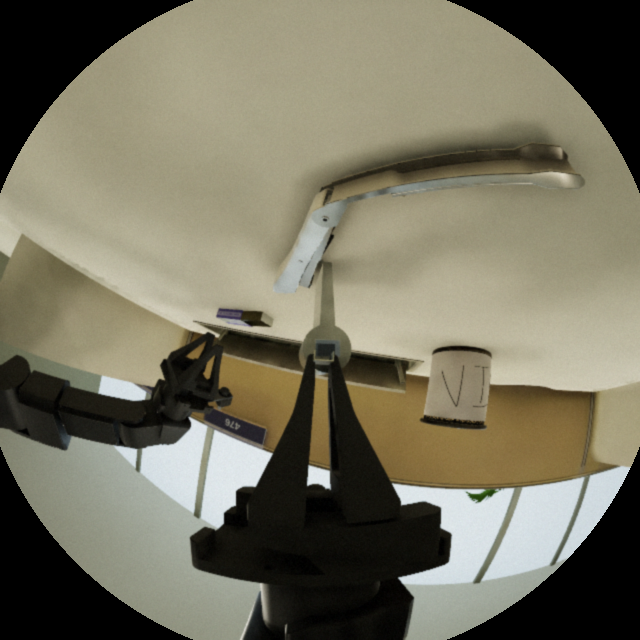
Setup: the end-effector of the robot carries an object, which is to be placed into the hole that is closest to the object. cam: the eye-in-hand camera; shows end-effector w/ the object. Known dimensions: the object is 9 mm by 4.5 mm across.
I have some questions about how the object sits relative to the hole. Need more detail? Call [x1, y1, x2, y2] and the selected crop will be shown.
[250, 310, 350, 410]
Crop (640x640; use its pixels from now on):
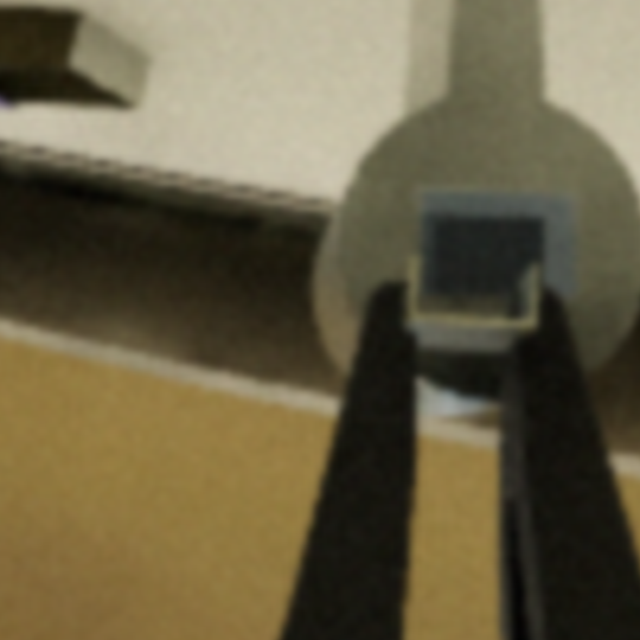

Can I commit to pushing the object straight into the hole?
Not yet. Swing the object's rear end 6.3 degrees to the right, pivoting on its leading end. Turn it 2.9 degrees anticlockwise, as seen from its rear end. Shift the object 3.6 mm to the right and 7.1 mm toward the top of the picture. Then guide it straight in.

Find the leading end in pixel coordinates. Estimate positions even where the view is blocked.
(457, 323)

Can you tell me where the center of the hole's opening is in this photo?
(497, 244)

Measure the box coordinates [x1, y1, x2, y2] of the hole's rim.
[419, 190, 573, 297]

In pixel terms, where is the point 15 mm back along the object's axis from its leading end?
(466, 306)

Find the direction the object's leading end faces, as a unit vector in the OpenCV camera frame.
[-0.04, 0.25, 0.97]

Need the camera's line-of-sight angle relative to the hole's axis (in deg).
13.3

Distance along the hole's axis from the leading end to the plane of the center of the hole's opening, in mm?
Can't tell exactly from nearly end-on: probably 0 to 13 mm. A look from the side would settle it.

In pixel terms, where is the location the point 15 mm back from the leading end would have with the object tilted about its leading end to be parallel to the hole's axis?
(488, 305)

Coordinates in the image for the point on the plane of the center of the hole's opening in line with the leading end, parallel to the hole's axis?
(456, 324)
